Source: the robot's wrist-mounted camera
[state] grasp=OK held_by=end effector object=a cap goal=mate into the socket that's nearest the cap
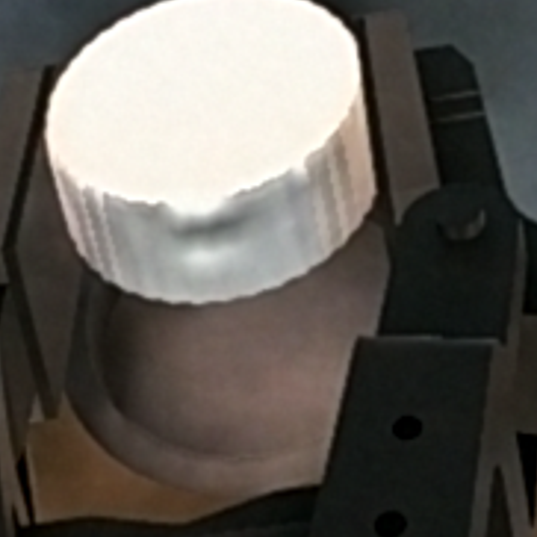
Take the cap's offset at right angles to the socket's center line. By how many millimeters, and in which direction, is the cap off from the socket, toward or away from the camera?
3.2 mm away from the camera

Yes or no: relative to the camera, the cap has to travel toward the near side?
Yes

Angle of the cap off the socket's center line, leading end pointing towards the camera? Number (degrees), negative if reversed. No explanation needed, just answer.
7.8

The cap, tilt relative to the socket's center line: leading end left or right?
Left

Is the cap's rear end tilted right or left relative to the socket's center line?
Right
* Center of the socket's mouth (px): (251,291)
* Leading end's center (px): (224,177)
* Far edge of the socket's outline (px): (215,162)
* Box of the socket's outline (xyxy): [86, 153, 419, 457]
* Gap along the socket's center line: 17.0 mm
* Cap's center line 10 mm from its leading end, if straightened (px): (208,120)
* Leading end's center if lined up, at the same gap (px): (225,199)
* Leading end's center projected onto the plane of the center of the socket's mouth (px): (250,269)
